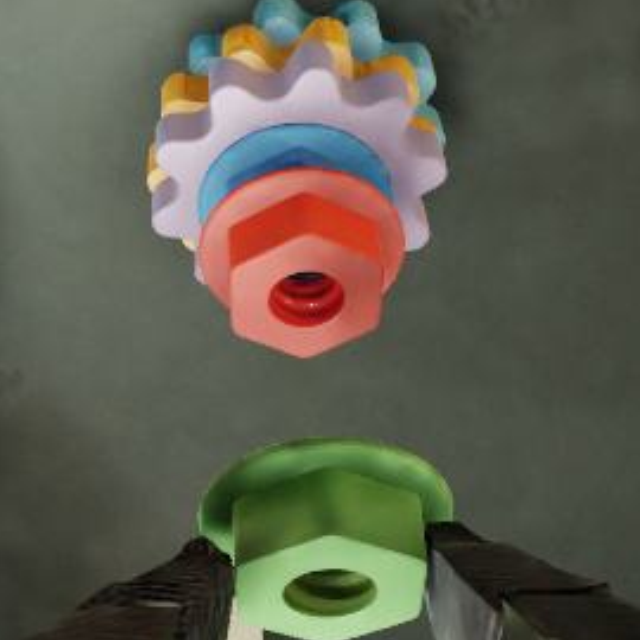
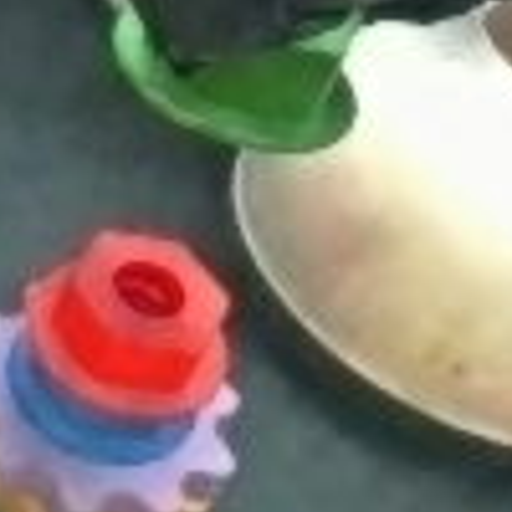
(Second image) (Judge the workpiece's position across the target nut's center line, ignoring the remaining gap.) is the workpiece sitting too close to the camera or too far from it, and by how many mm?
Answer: too far from the camera, 1.0 mm
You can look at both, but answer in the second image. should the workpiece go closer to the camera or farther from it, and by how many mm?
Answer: closer to the camera, 1.0 mm
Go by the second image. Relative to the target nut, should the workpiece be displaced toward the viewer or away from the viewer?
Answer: Toward the viewer
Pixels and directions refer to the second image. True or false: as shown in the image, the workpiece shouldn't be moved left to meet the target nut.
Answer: True
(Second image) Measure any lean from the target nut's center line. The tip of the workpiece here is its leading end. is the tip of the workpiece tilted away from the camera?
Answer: no
